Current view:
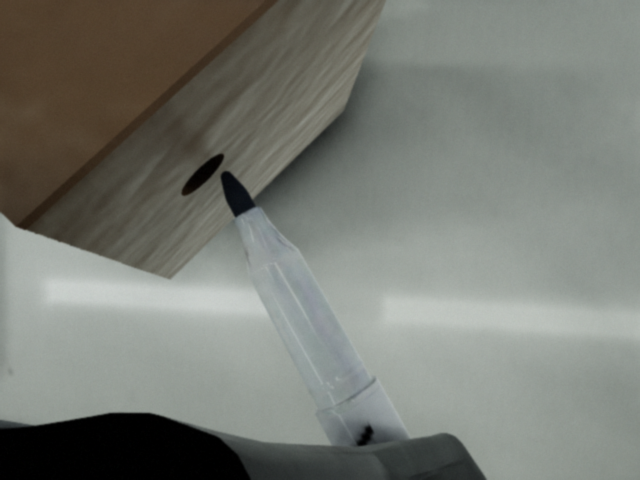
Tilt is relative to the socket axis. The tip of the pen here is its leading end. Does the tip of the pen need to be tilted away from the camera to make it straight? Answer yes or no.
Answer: no
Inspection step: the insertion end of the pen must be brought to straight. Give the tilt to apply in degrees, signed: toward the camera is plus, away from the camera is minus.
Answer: 2°
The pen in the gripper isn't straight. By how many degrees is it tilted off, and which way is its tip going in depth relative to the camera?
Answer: 2°, tip away from the camera
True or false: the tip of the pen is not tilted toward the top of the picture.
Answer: False
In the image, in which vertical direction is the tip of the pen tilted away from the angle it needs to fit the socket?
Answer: Up
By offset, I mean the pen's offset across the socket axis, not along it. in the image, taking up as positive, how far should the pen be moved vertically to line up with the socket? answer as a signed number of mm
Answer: -2.4 mm
